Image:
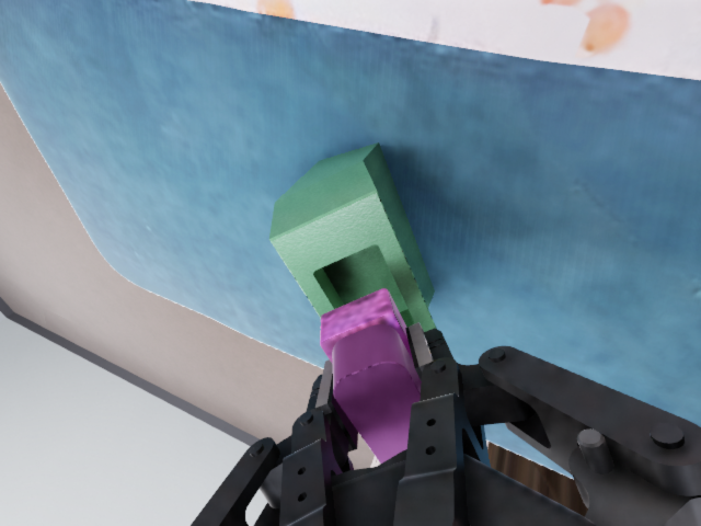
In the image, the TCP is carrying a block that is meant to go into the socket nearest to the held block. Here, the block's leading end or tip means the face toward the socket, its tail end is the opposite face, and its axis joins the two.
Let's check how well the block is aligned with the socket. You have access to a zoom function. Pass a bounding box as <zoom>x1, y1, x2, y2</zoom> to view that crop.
<zoom>160, 160, 480, 480</zoom>
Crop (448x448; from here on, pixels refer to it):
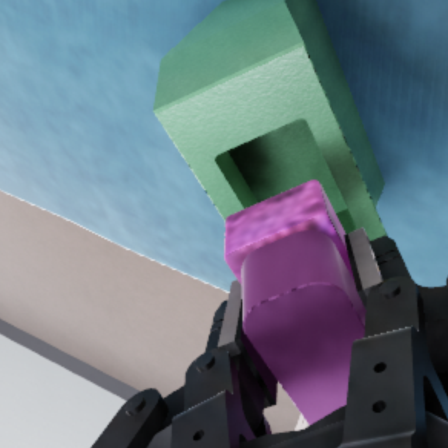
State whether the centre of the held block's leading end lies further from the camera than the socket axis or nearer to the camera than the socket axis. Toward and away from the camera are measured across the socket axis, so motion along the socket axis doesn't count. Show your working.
Leading end at (309, 268), socket at (294, 204)
Gap along the axis ≈ 27.5 mm
Pushed straight in, it lands at (297, 217)
Its miss has a component of 13.0 px further from the camera
Scale that way ≈ 2.07 px/mm
Offset = 13.0 / 2.07 = 6.3 mm
Final answer: further
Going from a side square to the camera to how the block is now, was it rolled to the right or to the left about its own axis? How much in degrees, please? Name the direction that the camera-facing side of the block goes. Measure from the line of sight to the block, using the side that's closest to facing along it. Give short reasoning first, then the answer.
Across its leading end, its midline runs from (266, 286) to (354, 250)
Square to the camera, that would run from (262, 277) to (357, 260)
So it's rolled about 15° to the left
Final answer: left, 15 degrees
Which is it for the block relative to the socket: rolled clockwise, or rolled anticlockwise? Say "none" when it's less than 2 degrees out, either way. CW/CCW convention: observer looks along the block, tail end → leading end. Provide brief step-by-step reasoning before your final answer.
Across its leading end, its midline runs from (266, 286) to (354, 250)
Matched to the socket, that would run from (265, 285) to (355, 251)
So it's rolled about 1° anticlockwise
Final answer: none
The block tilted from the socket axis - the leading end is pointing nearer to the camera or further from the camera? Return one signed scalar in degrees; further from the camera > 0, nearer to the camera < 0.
+5
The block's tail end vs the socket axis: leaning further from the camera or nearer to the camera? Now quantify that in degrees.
nearer, 5 degrees
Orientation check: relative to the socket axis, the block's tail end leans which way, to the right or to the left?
left
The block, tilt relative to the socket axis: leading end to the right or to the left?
right
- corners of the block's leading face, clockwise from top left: (222, 218), (317, 177), (386, 313), (303, 345)
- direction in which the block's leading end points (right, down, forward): [-0.05, -0.46, 0.89]
